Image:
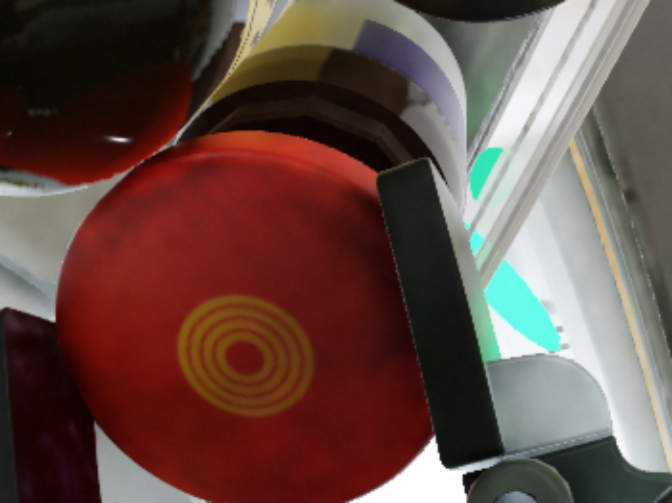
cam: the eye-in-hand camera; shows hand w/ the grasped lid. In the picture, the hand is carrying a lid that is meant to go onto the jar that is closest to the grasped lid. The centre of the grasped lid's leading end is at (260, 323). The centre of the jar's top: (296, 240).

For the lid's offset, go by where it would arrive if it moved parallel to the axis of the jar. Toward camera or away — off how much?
5.6 mm toward the camera.

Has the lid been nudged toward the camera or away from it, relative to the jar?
Toward it

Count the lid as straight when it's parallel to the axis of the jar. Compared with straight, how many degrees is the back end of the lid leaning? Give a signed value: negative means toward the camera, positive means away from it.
-7°

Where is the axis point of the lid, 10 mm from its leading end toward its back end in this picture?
(246, 354)

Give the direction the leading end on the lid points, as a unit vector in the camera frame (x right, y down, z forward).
[0.19, -0.42, 0.89]

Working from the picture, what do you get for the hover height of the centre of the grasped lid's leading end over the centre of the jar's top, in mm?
37.5 mm

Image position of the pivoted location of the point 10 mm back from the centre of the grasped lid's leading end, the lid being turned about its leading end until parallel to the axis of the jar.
(244, 361)

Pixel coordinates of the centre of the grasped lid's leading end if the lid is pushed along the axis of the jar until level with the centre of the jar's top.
(305, 218)
